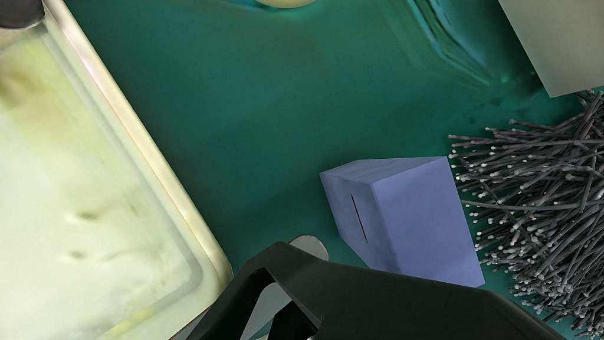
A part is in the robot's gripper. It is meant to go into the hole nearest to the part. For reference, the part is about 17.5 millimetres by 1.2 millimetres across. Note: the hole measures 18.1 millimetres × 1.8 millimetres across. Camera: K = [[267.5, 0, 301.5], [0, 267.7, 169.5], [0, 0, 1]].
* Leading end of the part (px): (322,244)
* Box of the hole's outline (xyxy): [351, 195, 367, 240]
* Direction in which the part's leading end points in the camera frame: [0.78, -0.59, 0.21]
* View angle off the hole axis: 76.5 deg
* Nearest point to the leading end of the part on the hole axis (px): (317,233)
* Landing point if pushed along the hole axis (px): (367,227)

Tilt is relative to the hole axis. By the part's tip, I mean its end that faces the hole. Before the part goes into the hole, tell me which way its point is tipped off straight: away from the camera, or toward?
Away

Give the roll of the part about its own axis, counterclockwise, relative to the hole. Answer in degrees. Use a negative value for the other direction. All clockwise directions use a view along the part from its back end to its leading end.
-9.2

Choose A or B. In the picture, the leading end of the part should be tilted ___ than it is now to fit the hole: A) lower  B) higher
A

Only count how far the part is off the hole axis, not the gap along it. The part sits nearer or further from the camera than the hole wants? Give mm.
Nearer, 6.9 mm.

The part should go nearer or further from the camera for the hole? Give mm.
Further, 6.9 mm.

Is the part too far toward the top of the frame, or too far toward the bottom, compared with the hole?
Too far toward the bottom

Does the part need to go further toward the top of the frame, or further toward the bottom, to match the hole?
Further toward the top
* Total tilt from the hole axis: 18.5 deg
